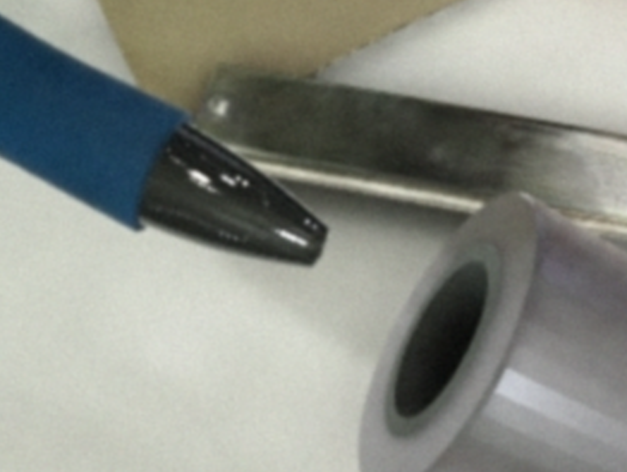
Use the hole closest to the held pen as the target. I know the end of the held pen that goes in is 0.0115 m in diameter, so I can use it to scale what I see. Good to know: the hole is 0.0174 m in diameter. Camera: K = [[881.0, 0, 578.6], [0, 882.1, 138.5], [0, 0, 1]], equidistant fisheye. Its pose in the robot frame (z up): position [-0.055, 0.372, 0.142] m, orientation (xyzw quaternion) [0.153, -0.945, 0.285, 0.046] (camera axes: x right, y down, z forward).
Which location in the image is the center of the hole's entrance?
(438, 338)
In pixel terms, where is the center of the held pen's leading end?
(322, 249)
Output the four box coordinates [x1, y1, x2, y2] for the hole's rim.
[394, 260, 488, 417]
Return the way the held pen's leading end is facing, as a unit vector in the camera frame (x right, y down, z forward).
[0.89, 0.42, 0.15]
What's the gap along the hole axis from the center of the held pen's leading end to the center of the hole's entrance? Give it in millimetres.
15.6 mm
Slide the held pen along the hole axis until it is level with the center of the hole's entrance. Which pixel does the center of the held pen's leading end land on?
(472, 330)
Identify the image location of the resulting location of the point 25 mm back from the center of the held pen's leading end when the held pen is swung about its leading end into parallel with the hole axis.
(71, 99)
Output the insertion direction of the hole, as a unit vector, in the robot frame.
[-0.91, 0.00, -0.42]
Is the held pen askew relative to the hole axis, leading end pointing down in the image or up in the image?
up
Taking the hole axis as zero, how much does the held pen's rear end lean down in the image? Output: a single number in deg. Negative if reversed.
4
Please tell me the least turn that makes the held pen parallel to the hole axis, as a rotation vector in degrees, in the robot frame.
[0, -14, 1]
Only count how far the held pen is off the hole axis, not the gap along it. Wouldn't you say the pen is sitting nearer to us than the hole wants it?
Yes
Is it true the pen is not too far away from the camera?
Yes
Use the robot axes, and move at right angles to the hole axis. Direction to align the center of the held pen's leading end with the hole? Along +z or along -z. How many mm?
-z, 7.1 mm
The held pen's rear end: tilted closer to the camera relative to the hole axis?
no
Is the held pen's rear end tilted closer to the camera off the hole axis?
no
